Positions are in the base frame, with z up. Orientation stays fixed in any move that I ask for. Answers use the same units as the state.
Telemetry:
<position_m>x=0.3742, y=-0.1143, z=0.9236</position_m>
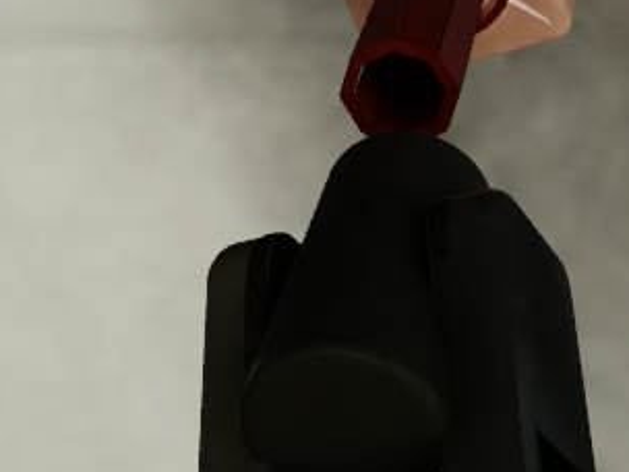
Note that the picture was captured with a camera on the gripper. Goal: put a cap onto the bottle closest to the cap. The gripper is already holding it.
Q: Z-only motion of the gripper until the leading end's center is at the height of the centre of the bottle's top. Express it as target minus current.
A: x=0.0000, y=0.0000, z=-0.0105

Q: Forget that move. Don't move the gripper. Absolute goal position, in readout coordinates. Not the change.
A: x=0.3742, y=-0.1143, z=0.9236
